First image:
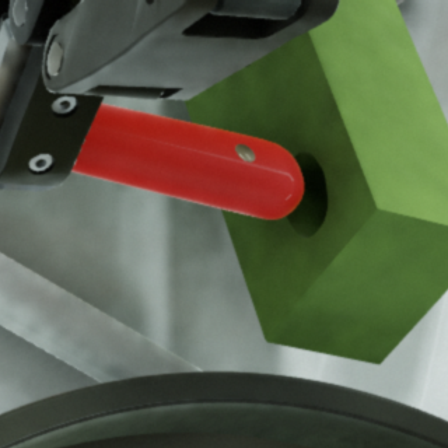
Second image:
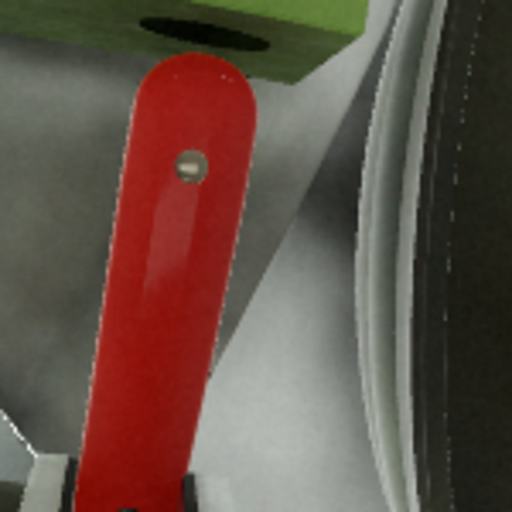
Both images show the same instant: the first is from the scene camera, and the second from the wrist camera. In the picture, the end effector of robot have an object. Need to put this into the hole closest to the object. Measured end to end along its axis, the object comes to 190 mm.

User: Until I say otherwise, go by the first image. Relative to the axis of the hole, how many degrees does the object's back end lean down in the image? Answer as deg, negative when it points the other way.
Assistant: 0.0
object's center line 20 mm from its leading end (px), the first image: (215, 167)
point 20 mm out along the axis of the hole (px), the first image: (223, 175)
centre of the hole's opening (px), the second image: (204, 34)
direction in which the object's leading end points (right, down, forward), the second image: [0.17, -0.98, 0.02]
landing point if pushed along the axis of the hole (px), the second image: (209, 32)
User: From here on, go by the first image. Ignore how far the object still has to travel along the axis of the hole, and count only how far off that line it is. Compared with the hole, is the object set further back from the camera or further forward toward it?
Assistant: Further forward
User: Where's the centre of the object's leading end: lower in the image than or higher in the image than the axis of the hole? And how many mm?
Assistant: 1.1 mm higher
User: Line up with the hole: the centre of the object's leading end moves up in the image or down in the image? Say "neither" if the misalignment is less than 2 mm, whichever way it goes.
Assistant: neither
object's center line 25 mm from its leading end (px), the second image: (175, 229)
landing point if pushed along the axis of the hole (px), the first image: (310, 190)
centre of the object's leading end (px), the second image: (205, 54)
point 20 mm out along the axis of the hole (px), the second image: (181, 171)
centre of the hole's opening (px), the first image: (304, 194)
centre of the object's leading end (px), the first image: (297, 187)
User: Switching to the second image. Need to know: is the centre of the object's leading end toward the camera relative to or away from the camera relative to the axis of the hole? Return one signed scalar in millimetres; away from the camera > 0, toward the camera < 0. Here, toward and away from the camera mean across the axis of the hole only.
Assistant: -1.8
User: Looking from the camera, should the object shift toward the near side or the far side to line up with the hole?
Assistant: Far side
